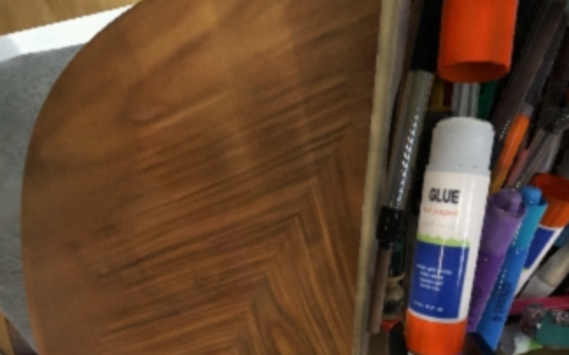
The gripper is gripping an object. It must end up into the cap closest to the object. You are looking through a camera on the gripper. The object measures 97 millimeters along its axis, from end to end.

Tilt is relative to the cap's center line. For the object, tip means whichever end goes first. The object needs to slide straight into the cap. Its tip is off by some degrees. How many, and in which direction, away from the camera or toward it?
3 degrees, away from the camera.

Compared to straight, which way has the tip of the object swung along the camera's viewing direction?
Away from the camera

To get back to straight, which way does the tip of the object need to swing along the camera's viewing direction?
Toward the camera

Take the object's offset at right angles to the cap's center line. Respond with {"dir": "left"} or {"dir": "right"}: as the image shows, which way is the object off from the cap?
{"dir": "left"}

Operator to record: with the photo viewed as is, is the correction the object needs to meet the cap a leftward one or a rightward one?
Rightward

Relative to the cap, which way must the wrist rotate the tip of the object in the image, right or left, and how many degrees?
Left, 3 degrees
